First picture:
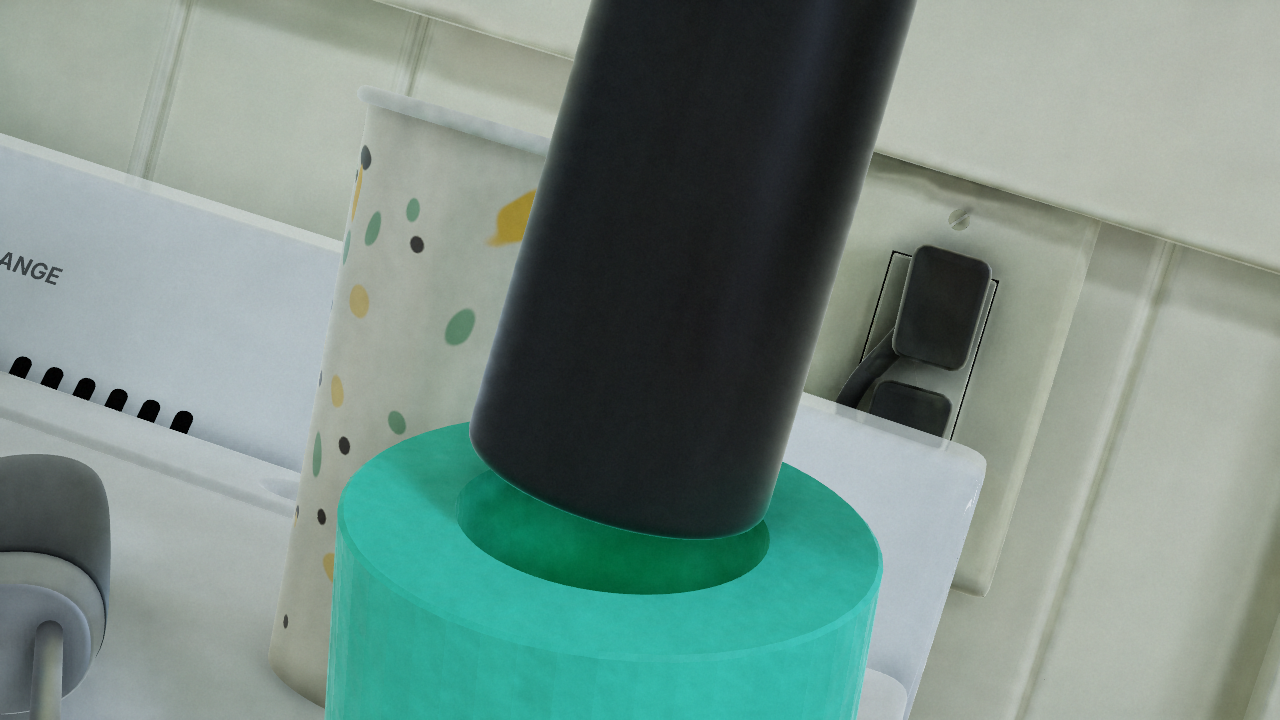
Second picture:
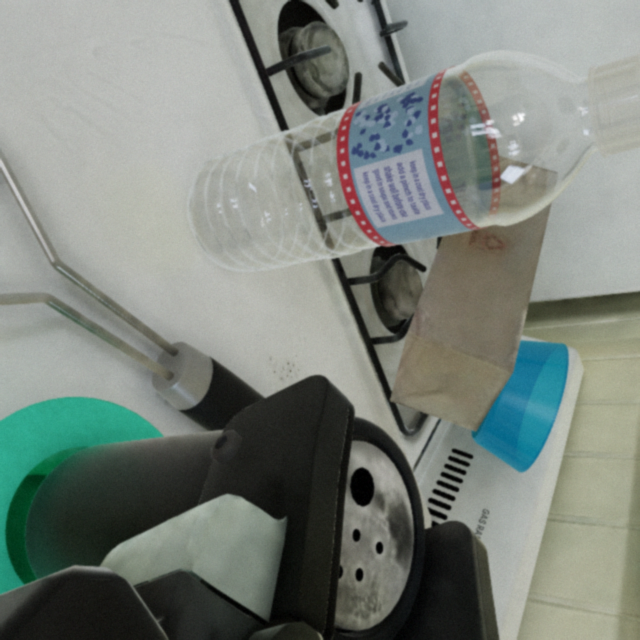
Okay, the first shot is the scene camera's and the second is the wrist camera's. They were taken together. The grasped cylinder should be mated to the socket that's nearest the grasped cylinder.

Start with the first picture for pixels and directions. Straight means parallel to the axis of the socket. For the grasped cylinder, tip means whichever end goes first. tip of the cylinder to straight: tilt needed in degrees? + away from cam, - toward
+5.2°
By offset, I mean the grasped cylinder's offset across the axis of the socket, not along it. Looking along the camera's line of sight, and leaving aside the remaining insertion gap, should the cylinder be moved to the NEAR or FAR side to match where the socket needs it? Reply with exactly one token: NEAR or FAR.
NEAR
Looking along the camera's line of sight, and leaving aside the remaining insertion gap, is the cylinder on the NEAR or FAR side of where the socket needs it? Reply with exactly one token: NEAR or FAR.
FAR
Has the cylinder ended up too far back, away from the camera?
Yes
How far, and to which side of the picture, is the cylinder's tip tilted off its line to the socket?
8.9° to the left
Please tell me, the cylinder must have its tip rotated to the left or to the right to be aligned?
To the right.
